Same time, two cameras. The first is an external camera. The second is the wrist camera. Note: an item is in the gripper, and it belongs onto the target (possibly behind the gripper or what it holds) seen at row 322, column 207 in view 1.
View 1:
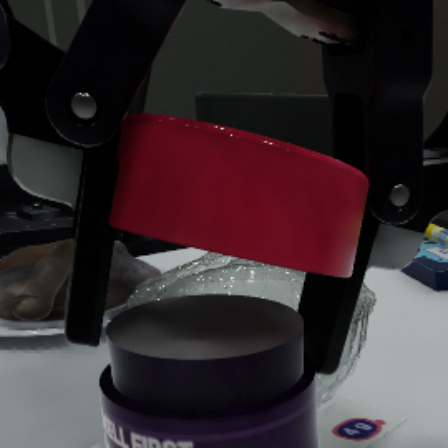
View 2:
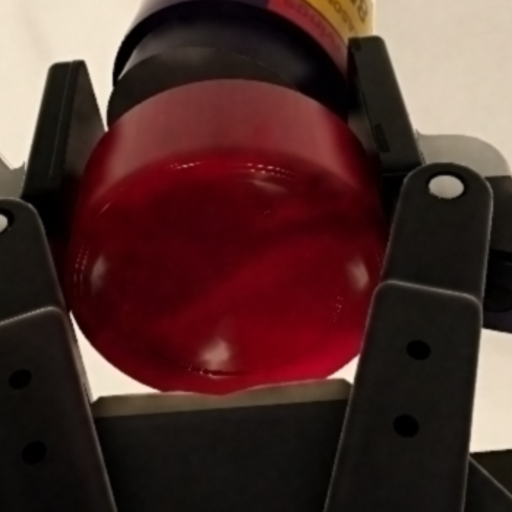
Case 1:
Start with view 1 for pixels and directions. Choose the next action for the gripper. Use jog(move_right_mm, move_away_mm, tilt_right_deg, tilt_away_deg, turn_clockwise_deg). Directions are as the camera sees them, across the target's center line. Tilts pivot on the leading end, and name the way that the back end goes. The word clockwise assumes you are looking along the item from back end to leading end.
jog(-6.4, 0.2, -13, -10, 0)
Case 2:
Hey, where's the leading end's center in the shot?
[233, 250]
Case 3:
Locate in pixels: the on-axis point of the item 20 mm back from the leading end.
[251, 152]
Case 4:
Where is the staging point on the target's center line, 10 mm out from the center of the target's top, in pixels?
[204, 277]
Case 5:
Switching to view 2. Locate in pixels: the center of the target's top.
[214, 142]
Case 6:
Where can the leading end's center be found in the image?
[228, 209]
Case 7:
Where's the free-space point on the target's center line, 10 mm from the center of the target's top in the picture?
[200, 178]
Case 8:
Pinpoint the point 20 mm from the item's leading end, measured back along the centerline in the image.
[231, 290]
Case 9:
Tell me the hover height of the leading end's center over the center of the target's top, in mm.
15.6 mm
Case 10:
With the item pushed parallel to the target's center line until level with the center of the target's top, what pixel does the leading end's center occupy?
[248, 149]
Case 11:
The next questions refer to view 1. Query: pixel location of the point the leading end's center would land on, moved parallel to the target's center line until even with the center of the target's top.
[237, 321]
